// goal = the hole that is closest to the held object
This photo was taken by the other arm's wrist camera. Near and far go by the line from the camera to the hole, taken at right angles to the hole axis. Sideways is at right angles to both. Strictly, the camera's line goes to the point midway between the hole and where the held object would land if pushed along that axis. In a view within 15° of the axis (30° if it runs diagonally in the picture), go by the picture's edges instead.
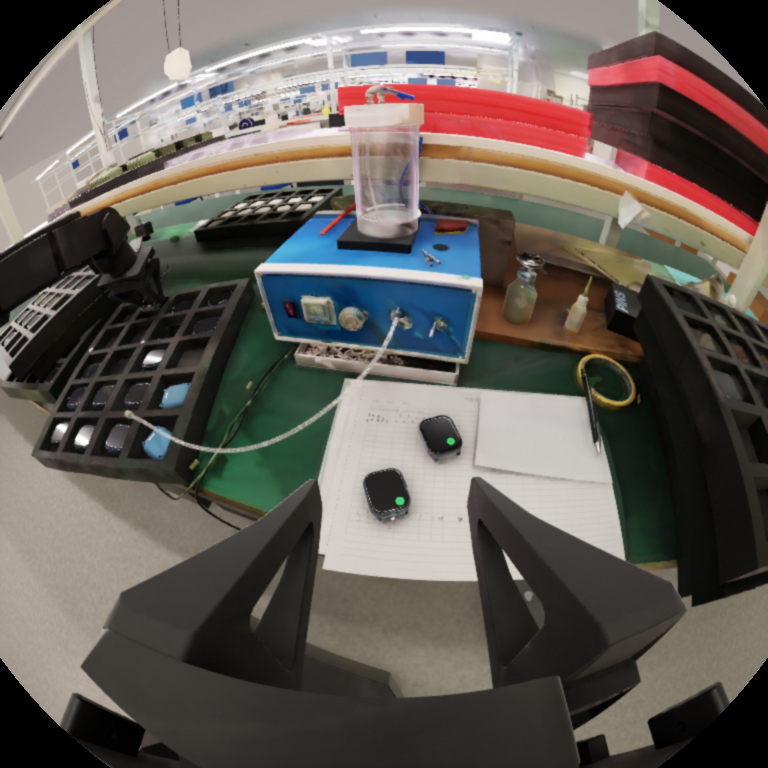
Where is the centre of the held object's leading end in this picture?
(154, 305)
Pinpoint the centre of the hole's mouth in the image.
(152, 307)
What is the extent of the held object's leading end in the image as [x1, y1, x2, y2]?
[143, 298, 165, 312]
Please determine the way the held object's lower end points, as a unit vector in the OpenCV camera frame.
[0.02, 0.60, 0.80]
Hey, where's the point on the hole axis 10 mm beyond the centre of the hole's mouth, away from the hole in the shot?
(150, 303)
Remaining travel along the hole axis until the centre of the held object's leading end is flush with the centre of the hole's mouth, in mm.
3.1 mm
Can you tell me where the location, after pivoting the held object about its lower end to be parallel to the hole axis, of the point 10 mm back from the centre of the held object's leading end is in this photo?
(152, 301)
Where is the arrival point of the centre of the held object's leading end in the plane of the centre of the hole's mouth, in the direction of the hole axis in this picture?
(155, 307)
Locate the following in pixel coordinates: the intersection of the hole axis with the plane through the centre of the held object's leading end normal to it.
(151, 306)
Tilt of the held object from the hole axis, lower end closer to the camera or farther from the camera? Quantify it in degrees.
3 deg farther
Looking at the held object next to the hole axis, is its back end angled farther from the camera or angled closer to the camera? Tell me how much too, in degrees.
3 deg closer
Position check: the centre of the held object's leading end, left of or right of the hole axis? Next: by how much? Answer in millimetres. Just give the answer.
5.6 mm right
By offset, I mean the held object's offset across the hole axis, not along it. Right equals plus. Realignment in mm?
-5.6 mm
